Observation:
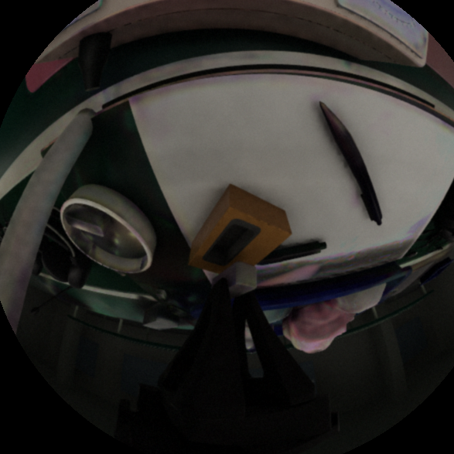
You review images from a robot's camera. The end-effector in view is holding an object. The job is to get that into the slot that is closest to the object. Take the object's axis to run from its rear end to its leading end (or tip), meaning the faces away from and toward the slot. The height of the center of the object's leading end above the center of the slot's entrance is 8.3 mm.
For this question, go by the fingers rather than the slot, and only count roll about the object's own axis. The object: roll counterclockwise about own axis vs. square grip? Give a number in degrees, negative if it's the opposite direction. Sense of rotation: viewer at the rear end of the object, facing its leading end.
-1

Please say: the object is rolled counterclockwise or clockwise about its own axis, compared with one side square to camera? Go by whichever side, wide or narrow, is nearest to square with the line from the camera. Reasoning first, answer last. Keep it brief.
Across its leading end, its midline runs from (223, 269) to (241, 274)
Square to the camera, that would run from (222, 271) to (242, 272)
So it's rolled about 28° clockwise
Answer: clockwise

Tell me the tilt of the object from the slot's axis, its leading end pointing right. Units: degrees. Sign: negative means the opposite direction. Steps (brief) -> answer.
Leading end at (232, 271)
10 mm back along its center line: (231, 285)
If it were straight, that would be at (232, 285)
The difference has a component of 0.9 px left
At about 1.55 px/mm, that's 0.9 / 1.55 = 0.6 mm
Its rear end leans asin(0.6 / 10) = 3° that way, so its leading end points right
Answer: 3

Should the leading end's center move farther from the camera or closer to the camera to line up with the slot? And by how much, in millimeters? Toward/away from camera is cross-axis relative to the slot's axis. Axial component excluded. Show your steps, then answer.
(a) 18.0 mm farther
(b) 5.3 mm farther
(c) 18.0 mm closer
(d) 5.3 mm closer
Leading end at (232, 271), slot at (228, 246)
Gap along the axis ≈ 8.3 mm
Pushed straight in, it lands at (232, 261)
Its miss has a component of 15.3 px farther from the camera
Scale that way ≈ 0.85 px/mm
Offset = 15.3 / 0.85 = 18.0 mm
Answer: c

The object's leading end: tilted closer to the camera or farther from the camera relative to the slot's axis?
closer

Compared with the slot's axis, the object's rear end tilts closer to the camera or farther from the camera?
farther

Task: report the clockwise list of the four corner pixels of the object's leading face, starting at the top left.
(212, 277), (237, 258), (257, 264), (228, 281)

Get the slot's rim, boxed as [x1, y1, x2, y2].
[205, 222, 257, 263]

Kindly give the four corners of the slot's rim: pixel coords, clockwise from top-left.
(232, 222), (257, 232), (225, 263), (205, 257)

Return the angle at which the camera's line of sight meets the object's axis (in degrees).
66

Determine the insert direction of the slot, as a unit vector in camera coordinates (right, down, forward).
[-0.04, -0.68, 0.74]
